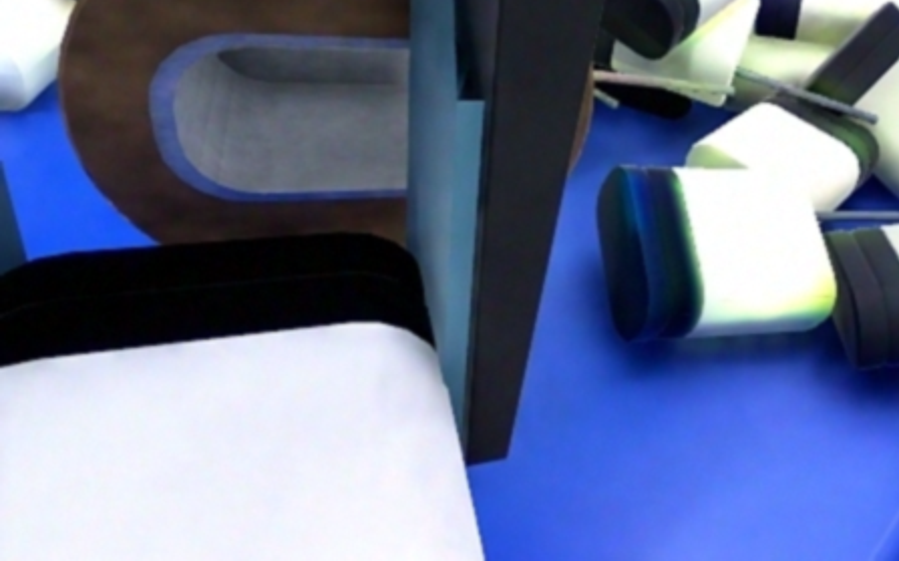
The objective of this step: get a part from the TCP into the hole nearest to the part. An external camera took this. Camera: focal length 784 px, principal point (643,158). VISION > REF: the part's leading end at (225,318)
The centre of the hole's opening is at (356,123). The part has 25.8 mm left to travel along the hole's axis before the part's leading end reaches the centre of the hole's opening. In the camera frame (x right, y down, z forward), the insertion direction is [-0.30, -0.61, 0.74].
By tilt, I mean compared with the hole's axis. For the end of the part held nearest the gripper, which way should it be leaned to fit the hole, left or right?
left

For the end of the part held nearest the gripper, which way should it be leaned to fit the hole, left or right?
left

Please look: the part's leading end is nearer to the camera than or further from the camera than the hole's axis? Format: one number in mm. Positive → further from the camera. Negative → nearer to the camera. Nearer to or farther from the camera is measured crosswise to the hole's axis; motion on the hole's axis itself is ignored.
+7.2

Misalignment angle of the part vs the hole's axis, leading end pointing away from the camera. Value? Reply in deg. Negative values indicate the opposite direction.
+6

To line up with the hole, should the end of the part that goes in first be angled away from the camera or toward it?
toward

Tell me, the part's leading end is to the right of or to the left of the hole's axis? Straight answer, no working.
Left

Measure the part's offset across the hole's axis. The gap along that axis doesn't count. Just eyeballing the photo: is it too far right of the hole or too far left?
It's too far left.

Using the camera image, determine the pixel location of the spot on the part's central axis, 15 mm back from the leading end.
(216,436)

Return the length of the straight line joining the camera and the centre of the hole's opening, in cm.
10.7 cm

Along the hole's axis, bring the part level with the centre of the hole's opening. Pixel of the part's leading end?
(244,164)

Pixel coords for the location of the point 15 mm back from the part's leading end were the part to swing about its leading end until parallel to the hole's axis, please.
(209,447)
